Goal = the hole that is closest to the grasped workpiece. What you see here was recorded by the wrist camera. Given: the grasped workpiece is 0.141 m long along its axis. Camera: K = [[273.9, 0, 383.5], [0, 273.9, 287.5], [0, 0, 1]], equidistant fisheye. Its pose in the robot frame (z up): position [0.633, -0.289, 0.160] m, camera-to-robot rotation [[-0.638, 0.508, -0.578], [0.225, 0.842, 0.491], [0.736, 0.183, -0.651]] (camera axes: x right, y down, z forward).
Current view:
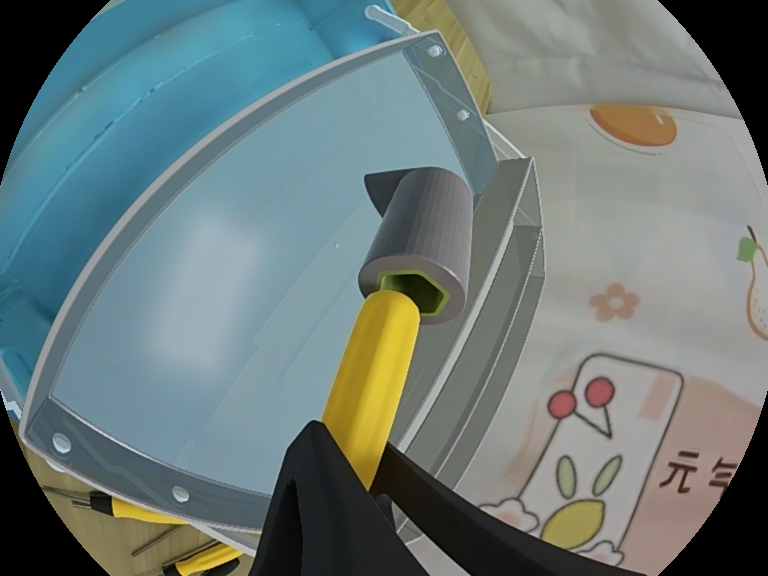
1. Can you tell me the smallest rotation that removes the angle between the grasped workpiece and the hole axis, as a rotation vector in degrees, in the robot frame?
[4, -4, -6]
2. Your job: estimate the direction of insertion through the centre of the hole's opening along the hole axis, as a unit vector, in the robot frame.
[-0.90, -0.30, -0.33]
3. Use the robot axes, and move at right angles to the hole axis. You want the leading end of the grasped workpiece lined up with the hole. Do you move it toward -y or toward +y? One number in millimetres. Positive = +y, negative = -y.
0
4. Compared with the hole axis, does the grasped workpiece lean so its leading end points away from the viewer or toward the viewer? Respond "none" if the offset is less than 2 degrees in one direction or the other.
toward
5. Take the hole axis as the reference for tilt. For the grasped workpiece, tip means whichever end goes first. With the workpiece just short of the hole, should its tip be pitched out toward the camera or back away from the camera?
Back away from the camera
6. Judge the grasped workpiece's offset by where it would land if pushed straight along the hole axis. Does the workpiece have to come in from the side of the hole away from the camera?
Yes
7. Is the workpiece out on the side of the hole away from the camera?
Yes
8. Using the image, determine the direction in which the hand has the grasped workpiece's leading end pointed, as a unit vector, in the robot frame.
[-0.88, -0.41, -0.25]
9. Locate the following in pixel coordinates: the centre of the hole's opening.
[410, 295]
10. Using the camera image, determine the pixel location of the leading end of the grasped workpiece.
[395, 297]
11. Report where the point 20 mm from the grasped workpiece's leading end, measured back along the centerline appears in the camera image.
[375, 362]
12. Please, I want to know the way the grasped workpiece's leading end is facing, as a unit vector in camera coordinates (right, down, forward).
[0.28, -0.84, 0.47]
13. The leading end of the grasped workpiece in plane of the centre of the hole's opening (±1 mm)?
yes
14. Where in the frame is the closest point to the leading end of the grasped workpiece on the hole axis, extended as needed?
[409, 297]
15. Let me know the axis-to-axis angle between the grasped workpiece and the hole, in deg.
8
